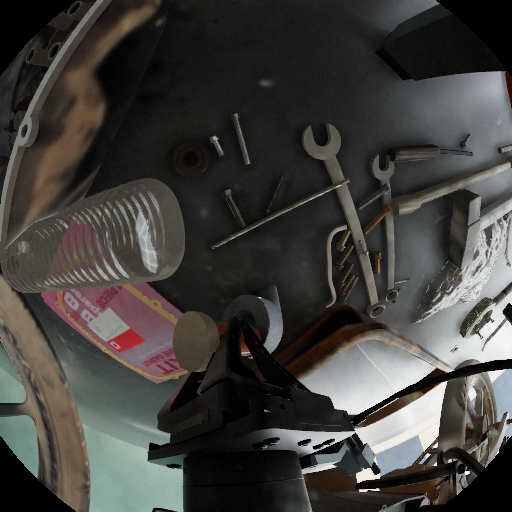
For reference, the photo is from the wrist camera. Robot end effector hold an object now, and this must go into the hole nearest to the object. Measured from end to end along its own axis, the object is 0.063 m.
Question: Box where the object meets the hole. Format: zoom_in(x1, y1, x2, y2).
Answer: zoom_in(150, 270, 330, 450)
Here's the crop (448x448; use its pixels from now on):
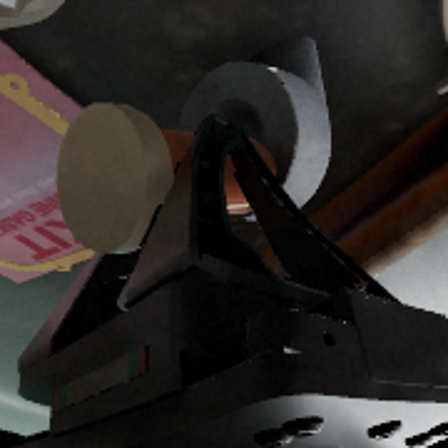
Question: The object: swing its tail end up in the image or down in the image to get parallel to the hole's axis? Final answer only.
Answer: up
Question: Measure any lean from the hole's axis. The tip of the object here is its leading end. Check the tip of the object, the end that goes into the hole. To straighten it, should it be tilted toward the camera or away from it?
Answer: Toward the camera
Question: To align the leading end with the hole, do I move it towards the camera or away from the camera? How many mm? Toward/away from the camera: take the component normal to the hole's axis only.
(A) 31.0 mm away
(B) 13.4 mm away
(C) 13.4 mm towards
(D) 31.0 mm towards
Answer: B
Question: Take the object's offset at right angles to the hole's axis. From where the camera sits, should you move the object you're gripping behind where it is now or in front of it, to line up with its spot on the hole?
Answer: Behind
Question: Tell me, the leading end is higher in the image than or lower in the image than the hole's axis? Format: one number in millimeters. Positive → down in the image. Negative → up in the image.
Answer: 11.9
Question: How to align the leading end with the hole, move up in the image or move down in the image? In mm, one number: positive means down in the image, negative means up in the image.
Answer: -11.9
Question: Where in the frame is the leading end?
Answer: (247, 174)
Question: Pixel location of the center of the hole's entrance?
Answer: (229, 138)
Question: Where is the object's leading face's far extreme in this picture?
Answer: (218, 170)
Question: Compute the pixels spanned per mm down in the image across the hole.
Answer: 2.7
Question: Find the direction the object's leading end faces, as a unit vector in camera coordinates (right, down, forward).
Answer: [0.59, 0.30, 0.75]
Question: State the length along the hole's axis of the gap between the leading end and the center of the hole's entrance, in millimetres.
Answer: 3.7 mm
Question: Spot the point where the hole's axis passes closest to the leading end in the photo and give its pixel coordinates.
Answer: (223, 137)
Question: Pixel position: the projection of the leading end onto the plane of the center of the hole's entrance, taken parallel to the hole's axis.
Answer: (254, 175)
